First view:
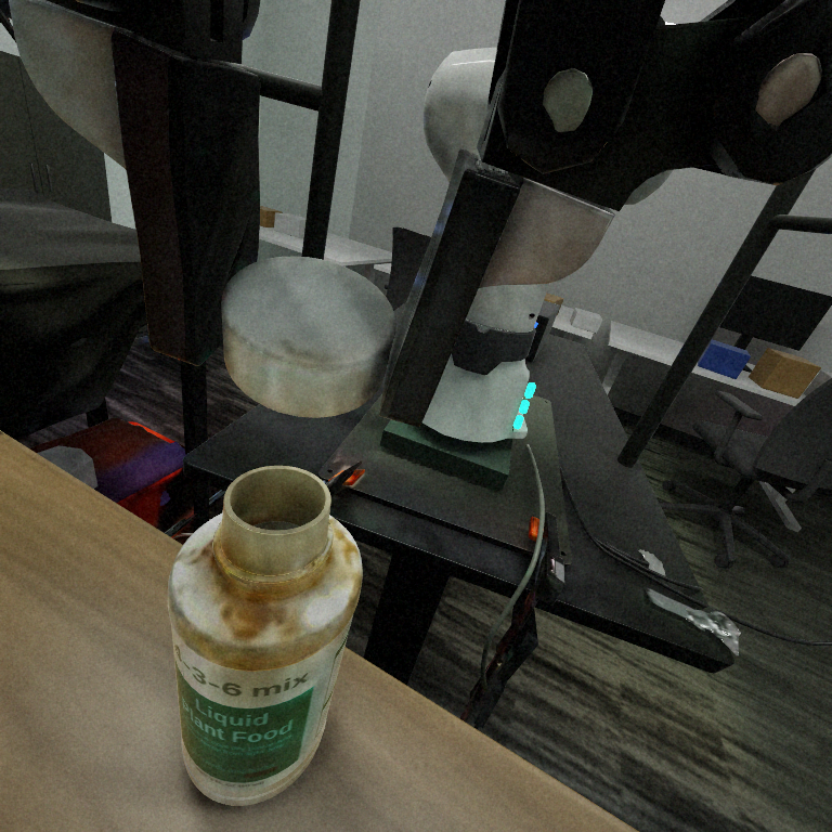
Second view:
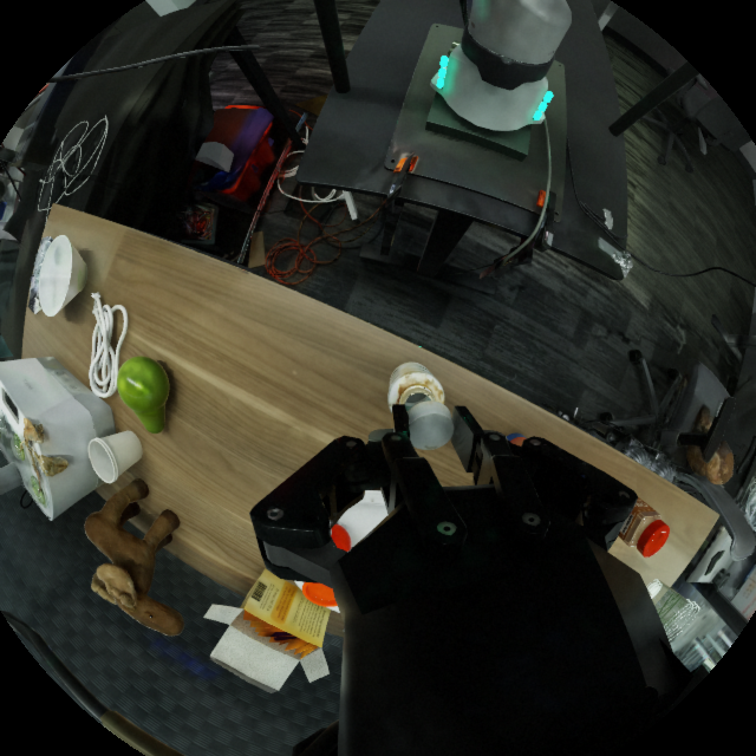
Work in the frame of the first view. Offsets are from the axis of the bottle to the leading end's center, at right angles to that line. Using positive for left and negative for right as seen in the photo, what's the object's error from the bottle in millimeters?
-2.9 mm

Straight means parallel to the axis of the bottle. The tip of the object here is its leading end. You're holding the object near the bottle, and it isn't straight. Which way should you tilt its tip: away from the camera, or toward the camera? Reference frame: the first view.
toward
